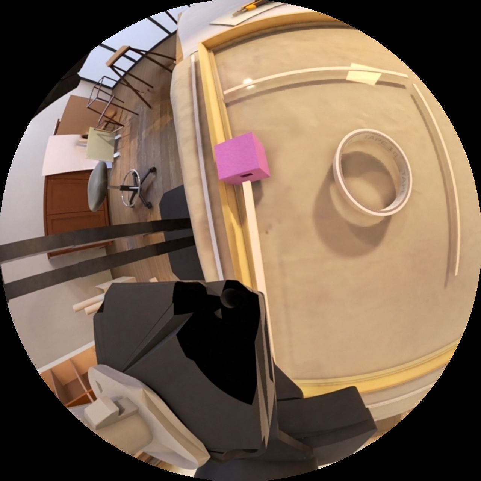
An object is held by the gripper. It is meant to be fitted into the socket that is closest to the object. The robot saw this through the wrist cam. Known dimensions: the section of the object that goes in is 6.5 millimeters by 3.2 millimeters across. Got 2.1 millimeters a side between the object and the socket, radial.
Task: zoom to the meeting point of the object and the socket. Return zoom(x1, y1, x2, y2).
zoom(200, 130, 300, 230)
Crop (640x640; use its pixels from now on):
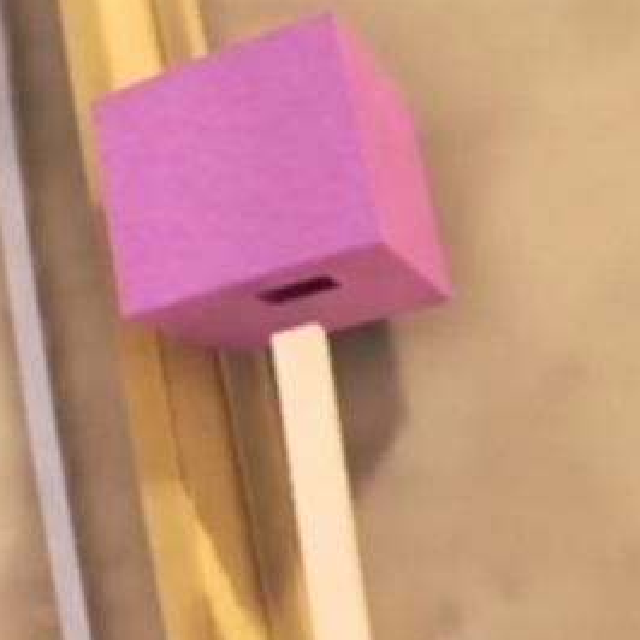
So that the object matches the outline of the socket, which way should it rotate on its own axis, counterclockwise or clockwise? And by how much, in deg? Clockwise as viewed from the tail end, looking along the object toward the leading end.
1° clockwise
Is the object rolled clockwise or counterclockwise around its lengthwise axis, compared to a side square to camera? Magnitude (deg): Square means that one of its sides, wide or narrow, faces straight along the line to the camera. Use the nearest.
20° counterclockwise
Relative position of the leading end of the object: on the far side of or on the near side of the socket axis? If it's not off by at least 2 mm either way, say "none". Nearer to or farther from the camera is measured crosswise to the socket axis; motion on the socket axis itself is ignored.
near side
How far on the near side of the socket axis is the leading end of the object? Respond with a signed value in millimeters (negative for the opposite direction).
+14.1
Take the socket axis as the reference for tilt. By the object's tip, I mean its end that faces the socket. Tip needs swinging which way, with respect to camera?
Toward the camera.
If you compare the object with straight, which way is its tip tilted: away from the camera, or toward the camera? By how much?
Away from the camera, 5 degrees
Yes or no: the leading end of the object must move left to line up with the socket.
no
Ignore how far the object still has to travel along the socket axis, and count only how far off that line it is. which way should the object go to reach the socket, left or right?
right
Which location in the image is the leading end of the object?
(297, 332)
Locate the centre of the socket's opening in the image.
(298, 290)
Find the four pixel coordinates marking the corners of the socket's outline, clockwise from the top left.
(251, 295), (325, 274), (344, 286), (273, 305)
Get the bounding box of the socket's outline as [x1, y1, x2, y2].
[251, 274, 344, 305]
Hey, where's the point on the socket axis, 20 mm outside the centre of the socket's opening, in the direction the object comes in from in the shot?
(324, 431)
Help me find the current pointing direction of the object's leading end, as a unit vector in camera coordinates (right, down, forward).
[-0.17, -0.99, 0.01]
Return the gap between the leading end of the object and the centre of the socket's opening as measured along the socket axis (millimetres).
9.5
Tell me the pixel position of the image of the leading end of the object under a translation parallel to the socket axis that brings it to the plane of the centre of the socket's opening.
(284, 260)
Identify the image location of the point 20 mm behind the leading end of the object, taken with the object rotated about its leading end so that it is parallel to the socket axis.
(326, 491)
